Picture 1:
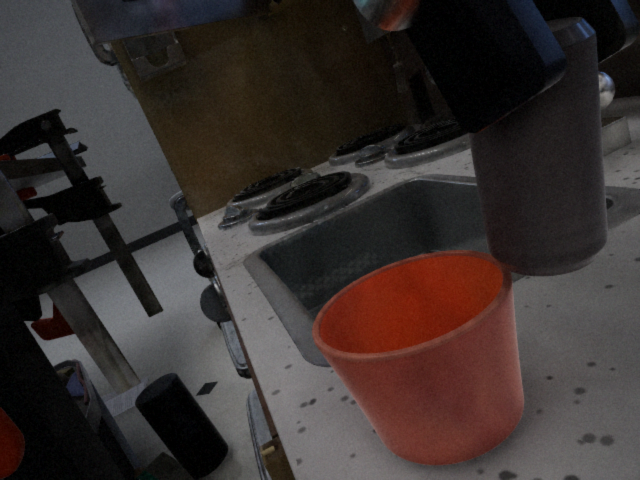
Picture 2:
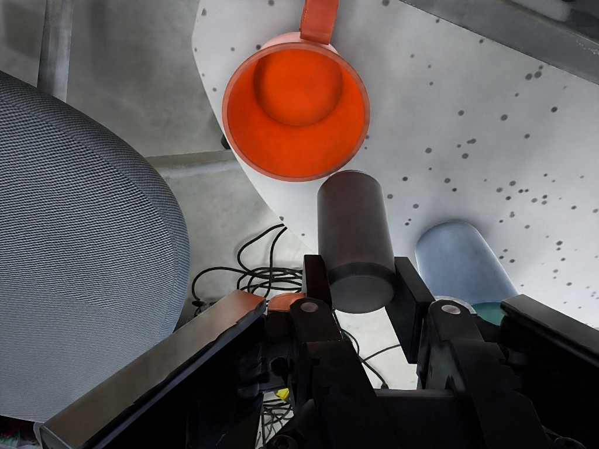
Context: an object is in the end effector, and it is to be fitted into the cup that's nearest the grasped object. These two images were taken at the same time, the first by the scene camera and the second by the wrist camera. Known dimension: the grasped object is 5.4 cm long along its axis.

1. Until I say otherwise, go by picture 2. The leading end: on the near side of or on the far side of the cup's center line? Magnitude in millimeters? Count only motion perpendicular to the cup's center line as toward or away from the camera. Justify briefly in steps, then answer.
Picture 2: leading end at (349, 191), cup at (295, 119)
Picture 1: leading end at (546, 252), cup at (405, 296)
Let g be the gap along the axis, d the offset away from picture 2's camera, and s the offset to the right in picture 2
s ≈ 20.1 mm
In picture 2 it looks 28.6 mm out along the axis: 0.41 g + 0.9 d - 0.12 s = 28.6
In picture 1 it looks -1.3 mm out along the axis: 0.91 g - 0.3 d + 0.29 s = -1.3
Solving: g = 3.1 mm, d = 33.1 mm
Answer: far side, 33.1 mm
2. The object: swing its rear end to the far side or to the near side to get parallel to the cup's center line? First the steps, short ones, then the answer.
If it were straight, the object would be seen about 34° from end-on
It's seen about 42° from end-on
Its rear end leans 42 - 34 = 8° to the far side, so its leading end points to the near side
Answer: near side
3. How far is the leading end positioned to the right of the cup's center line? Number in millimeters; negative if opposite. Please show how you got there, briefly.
Leading end at (349, 191), cup at (295, 119)
Gap along the axis ≈ 3.1 mm
Pushed straight in, it lands at (348, 187)
Its miss has a component of 48.8 px right
Scale that way ≈ 2.43 px/mm
Offset = 48.8 / 2.43 = 20.1 mm
Answer: 20.1
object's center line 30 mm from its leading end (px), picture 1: (533, 139)
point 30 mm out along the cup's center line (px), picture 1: (369, 200)
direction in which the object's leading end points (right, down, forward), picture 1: [0.28, 0.88, 0.38]
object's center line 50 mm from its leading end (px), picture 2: (358, 286)
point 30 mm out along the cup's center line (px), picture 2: (294, 157)
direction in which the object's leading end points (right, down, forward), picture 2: [0.01, -0.72, 0.69]
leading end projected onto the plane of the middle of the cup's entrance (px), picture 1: (549, 263)
